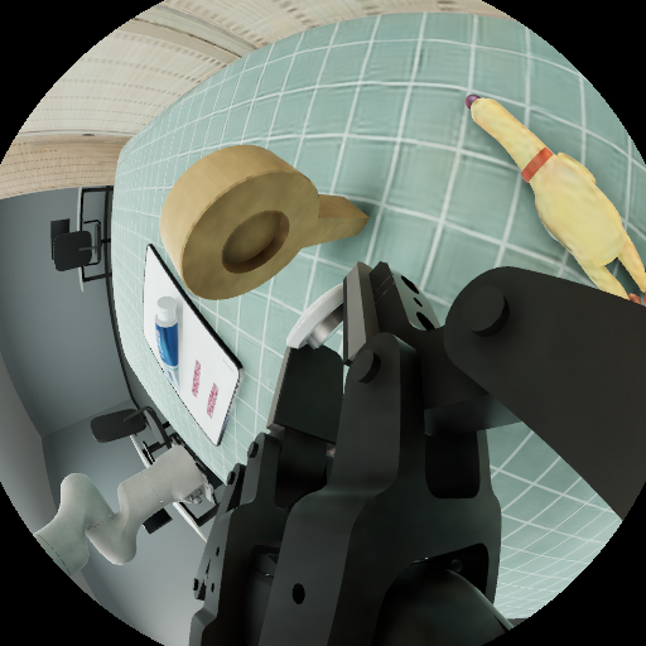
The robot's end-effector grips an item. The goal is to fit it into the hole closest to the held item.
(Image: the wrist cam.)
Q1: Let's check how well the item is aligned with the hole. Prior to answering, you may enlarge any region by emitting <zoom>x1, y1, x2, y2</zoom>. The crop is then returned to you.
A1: <zoom>170, 170, 380, 380</zoom>
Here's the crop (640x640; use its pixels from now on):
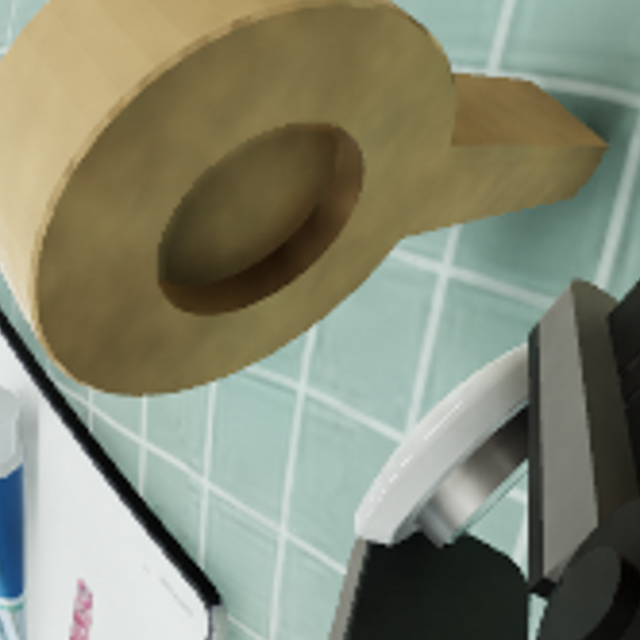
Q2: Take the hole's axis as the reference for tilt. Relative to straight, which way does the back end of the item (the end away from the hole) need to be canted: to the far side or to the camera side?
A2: Camera side
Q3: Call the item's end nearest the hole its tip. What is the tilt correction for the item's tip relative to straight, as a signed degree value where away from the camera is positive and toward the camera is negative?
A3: +5°
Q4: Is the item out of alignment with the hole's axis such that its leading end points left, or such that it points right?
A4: left
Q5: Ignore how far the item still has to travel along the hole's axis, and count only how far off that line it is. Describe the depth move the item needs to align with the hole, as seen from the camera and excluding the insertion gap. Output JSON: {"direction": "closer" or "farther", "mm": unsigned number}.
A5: {"direction": "farther", "mm": 3.9}
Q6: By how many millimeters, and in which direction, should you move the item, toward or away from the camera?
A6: 3.9 mm away from the camera
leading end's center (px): [436, 414]
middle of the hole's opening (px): [265, 224]
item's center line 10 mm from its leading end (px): [502, 482]
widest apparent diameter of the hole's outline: 246 px
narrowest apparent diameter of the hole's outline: 140 px
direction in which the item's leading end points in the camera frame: [-0.69, -0.71, 0.11]
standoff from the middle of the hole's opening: 35.7 mm
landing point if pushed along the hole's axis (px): [257, 208]
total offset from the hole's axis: 4.0 mm
